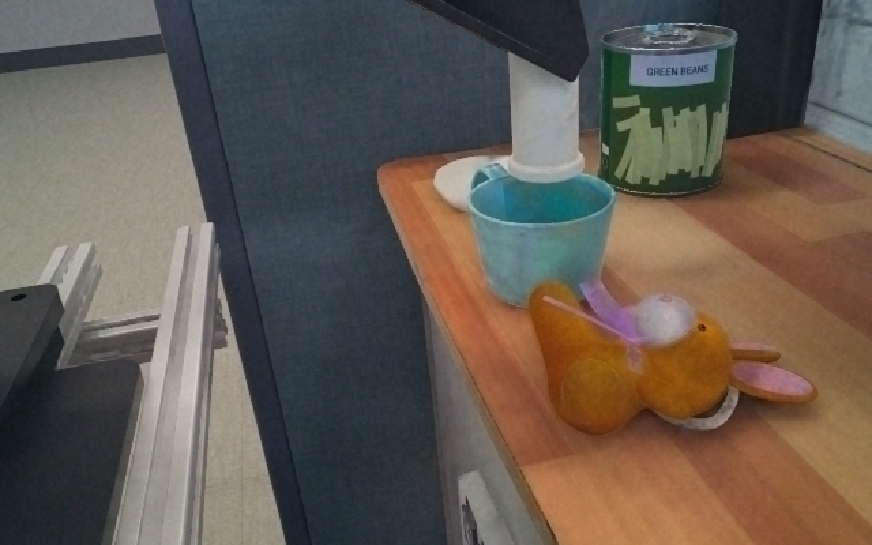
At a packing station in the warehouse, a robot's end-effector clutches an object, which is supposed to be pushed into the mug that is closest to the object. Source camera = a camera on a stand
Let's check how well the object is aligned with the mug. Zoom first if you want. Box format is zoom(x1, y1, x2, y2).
zoom(380, 50, 670, 340)
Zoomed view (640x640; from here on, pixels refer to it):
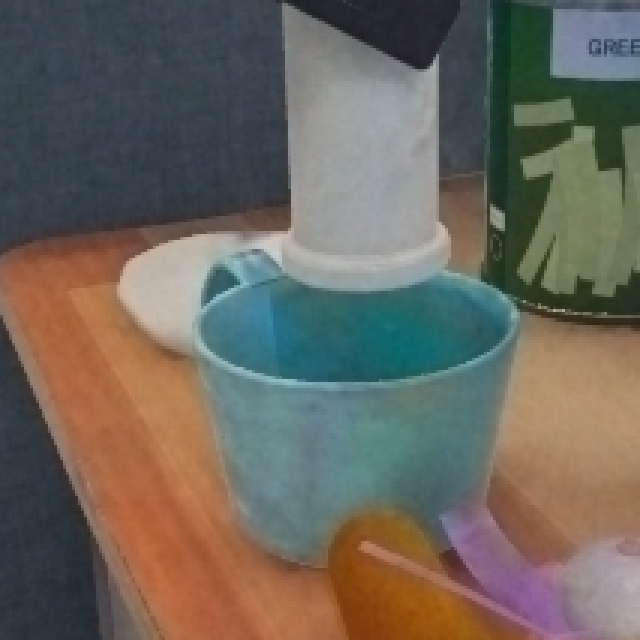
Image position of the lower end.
x=365, y=262
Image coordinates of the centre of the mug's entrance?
x=353, y=319
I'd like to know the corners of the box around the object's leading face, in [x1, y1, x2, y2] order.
[282, 233, 449, 294]
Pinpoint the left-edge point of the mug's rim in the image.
x=200, y=323
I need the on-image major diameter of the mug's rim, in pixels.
309 px
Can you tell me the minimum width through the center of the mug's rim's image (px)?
115 px
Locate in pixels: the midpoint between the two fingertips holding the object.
x=396, y=13
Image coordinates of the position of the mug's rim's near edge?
x=354, y=381
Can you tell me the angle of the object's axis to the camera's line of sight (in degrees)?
68.6°
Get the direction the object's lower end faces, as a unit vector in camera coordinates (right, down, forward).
[0.09, 0.87, 0.48]
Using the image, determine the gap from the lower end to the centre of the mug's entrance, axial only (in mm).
10.3 mm
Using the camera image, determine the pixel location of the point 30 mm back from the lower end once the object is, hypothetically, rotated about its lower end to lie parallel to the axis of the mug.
x=362, y=95
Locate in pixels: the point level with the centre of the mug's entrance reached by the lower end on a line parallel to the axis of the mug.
x=366, y=317
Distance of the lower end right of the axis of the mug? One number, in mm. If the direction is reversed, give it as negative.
2.2
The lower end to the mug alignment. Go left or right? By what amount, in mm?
left, 2.2 mm
